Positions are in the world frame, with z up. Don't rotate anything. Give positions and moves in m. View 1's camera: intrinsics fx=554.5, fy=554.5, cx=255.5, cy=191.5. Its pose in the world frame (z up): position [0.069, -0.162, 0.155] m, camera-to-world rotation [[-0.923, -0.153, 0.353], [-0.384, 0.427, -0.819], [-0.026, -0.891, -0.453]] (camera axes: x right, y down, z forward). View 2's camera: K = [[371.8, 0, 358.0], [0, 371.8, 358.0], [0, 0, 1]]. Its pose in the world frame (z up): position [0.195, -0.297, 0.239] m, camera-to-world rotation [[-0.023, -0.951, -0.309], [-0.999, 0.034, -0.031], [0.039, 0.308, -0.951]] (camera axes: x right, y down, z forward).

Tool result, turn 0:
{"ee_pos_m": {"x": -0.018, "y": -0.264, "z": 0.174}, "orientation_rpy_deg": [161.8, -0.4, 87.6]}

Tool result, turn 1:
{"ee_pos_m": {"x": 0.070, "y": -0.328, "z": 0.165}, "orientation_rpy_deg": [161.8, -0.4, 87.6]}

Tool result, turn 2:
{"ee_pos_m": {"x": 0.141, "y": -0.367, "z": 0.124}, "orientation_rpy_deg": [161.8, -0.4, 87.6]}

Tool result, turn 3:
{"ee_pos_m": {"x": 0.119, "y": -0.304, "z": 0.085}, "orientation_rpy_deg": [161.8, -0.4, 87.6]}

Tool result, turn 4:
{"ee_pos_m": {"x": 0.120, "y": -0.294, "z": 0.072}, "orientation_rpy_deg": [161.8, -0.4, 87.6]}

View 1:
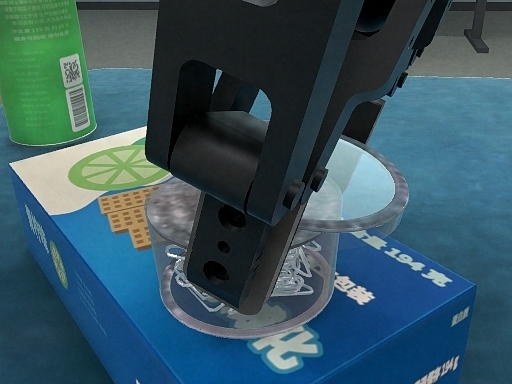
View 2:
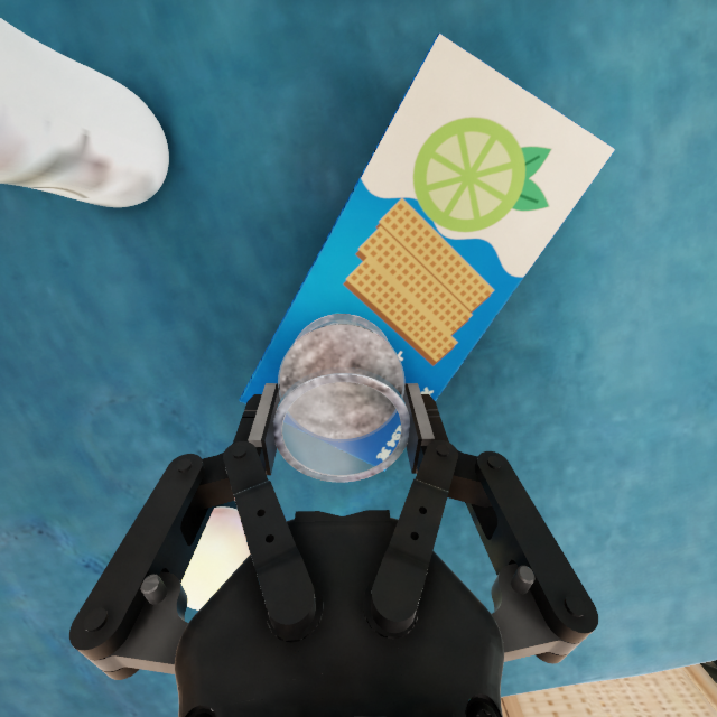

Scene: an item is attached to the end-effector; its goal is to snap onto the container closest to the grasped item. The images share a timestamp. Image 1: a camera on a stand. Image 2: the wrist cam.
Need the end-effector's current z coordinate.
0.072 m
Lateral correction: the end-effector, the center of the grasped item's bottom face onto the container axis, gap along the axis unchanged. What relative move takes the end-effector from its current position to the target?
{"x": 0.016, "y": 0.000, "z": 0.000}
